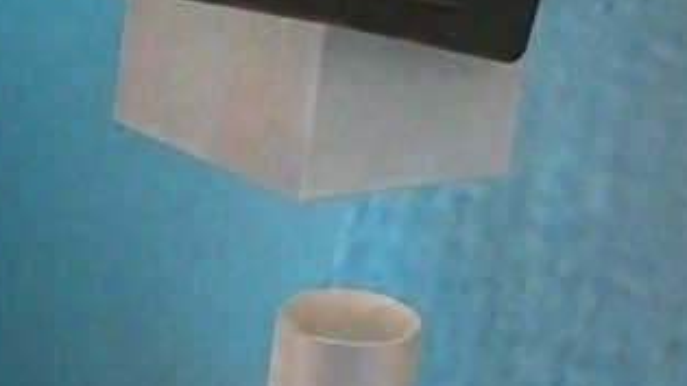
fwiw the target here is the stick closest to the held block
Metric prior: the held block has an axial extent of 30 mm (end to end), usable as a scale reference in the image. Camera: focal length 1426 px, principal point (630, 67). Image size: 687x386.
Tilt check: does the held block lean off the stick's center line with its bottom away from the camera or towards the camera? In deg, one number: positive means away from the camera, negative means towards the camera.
-1
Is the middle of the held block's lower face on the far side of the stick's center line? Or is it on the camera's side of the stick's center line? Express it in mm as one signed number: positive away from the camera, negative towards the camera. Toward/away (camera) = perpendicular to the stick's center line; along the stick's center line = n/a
-2.6
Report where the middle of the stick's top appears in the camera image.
(350, 314)
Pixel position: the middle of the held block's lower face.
(313, 149)
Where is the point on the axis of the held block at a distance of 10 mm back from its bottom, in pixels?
(327, 52)
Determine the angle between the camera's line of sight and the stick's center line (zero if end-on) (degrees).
68
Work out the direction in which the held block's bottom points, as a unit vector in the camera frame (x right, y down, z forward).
[-0.18, 0.97, 0.16]
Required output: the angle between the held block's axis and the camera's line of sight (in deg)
75
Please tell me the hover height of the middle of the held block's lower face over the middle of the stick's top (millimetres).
18.1
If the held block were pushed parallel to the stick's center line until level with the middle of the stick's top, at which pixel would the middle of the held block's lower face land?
(291, 318)
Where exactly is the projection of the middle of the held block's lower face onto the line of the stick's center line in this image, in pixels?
(373, 149)
